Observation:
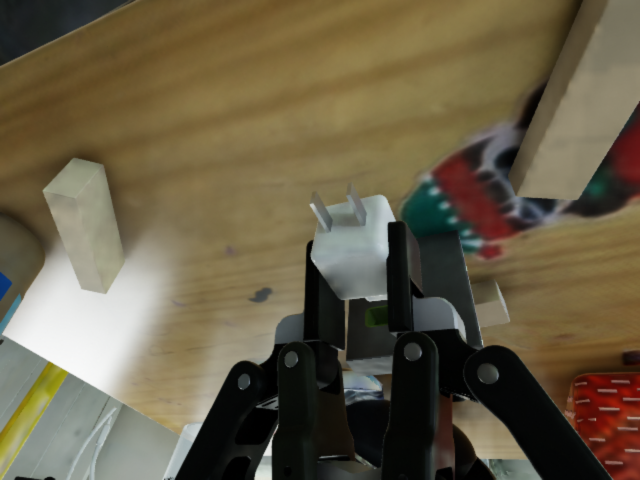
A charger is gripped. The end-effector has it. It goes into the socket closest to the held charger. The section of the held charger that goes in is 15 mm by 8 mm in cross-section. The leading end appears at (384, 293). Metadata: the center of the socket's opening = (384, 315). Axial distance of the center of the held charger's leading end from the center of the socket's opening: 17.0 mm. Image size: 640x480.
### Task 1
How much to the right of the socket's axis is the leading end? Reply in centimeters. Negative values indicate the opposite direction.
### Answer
0.43
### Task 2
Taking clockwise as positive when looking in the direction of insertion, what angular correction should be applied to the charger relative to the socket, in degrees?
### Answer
-4°
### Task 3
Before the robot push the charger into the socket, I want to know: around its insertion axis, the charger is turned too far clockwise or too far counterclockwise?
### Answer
Too far clockwise
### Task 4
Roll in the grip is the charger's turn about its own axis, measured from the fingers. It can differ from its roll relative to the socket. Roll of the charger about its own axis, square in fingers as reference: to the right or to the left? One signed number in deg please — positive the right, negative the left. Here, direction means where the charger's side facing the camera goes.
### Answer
0
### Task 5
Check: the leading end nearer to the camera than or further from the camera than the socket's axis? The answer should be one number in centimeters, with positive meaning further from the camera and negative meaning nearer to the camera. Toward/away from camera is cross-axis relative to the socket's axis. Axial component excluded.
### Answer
-0.28
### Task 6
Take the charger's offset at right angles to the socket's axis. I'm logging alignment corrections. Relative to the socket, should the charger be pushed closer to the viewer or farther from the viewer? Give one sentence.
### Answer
It should be pushed farther from the viewer.
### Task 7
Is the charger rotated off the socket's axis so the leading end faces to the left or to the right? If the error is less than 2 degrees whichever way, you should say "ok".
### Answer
ok
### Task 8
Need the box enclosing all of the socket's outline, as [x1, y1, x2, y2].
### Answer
[367, 304, 402, 326]
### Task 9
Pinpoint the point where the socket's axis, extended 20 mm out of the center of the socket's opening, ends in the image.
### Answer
(370, 289)
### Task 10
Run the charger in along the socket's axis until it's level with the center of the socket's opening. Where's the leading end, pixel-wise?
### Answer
(395, 315)
